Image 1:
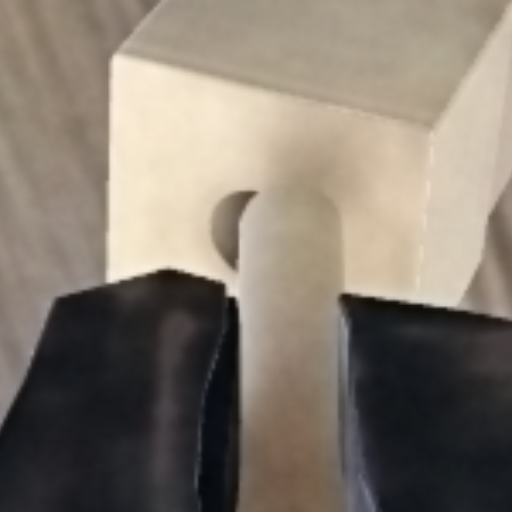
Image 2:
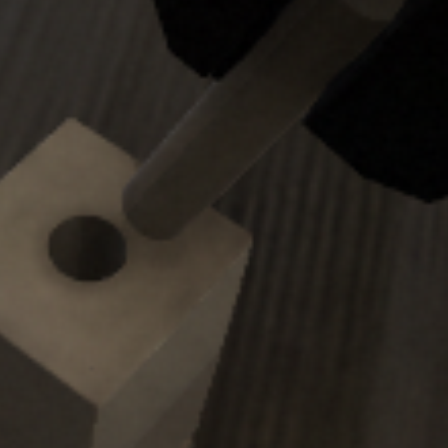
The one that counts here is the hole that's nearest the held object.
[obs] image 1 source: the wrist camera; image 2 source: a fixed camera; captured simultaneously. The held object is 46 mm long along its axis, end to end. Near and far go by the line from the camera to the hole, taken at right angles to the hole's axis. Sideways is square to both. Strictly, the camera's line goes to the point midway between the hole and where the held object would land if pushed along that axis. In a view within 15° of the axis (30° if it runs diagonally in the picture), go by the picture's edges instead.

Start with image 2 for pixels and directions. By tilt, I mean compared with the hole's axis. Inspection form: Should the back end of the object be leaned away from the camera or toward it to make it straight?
The back end should be leaned 7° away from the camera.
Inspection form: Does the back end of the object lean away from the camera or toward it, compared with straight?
The back end leans 7° toward the camera.
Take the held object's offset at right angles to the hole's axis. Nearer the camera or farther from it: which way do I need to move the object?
Nearer the camera.
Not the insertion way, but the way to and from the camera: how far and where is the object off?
2.9 mm too far from the camera
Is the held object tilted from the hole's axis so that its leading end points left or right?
Left
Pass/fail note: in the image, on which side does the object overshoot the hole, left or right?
Right
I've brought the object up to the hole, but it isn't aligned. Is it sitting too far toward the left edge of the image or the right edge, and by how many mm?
The right edge, 7.0 mm
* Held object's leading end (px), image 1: (291, 225)
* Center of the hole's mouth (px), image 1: (260, 238)
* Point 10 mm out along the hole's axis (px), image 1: (218, 298)
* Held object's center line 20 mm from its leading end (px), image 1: (290, 356)
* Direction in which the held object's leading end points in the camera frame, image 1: [0.02, -0.53, 0.85]
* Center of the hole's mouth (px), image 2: (87, 247)
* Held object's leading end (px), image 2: (154, 208)
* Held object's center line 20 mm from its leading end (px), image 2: (232, 125)
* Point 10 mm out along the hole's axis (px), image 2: (93, 196)
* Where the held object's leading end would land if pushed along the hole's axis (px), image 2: (149, 236)
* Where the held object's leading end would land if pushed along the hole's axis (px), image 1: (313, 192)
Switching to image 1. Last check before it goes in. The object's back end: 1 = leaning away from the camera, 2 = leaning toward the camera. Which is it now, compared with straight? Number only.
2
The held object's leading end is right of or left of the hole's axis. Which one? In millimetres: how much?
1.6 mm right
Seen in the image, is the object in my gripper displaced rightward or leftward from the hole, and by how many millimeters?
Rightward, 1.6 mm
